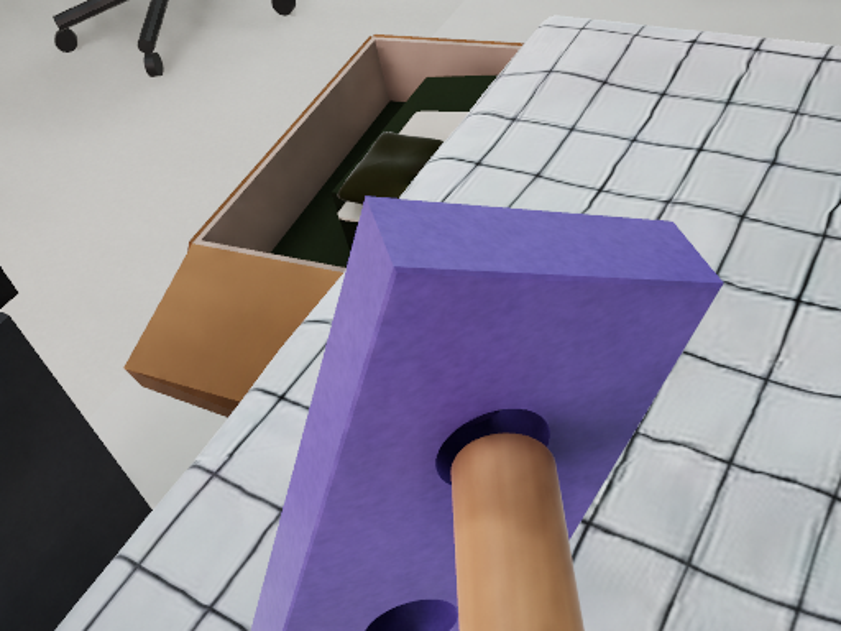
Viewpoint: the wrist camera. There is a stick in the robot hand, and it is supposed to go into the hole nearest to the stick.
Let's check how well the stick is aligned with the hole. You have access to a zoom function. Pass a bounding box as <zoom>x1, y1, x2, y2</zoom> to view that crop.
<zoom>310, 241, 700, 631</zoom>
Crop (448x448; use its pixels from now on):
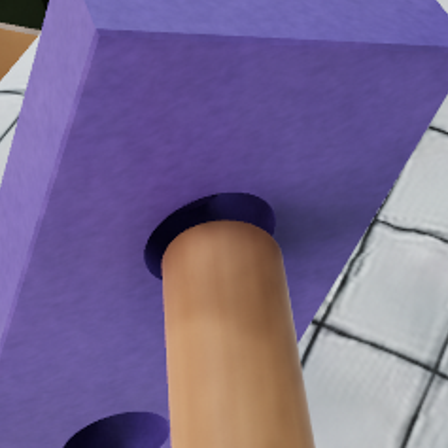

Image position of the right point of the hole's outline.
x=274, y=213

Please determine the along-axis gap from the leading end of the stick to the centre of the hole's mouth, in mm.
5

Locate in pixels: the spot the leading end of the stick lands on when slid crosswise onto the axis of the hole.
x=218, y=259

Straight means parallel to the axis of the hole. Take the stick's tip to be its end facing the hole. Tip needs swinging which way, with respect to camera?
Toward the camera.

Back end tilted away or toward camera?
toward

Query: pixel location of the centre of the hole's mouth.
x=210, y=240

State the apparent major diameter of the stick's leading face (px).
120

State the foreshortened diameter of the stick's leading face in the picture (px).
78

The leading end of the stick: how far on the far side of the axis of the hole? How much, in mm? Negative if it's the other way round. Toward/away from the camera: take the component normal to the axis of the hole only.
0

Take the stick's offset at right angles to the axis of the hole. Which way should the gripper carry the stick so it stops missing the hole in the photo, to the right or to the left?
It should carry it to the left.

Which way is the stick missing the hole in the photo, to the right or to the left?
It's missing it to the right.

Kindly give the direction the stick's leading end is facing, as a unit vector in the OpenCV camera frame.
[-0.01, -0.64, 0.77]

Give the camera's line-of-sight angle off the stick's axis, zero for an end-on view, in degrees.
50

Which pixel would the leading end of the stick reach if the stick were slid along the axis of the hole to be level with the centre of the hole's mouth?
x=213, y=239

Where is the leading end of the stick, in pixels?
x=221, y=258
